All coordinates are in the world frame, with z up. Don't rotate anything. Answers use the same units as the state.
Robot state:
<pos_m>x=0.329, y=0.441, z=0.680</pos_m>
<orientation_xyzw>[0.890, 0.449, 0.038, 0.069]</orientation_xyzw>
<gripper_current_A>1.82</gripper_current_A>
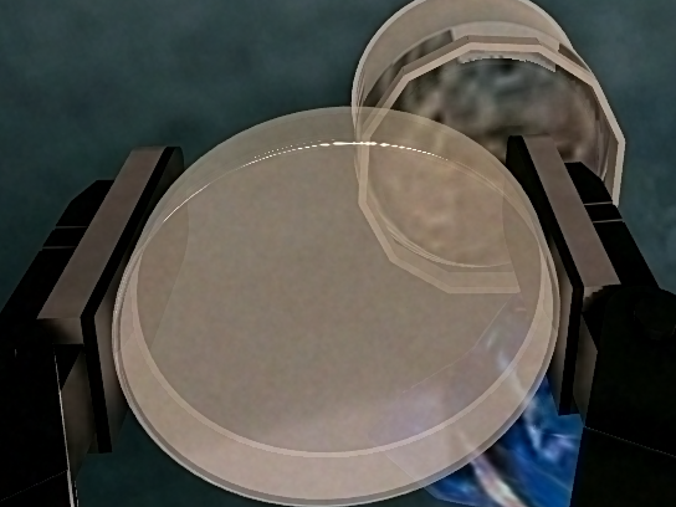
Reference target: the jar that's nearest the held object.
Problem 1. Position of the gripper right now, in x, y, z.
x=0.329, y=0.441, z=0.680

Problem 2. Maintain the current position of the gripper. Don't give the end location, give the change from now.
x=0.000, y=0.000, z=0.000

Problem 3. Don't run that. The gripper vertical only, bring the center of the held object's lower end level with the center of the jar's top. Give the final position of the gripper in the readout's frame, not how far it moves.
x=0.329, y=0.441, z=0.647
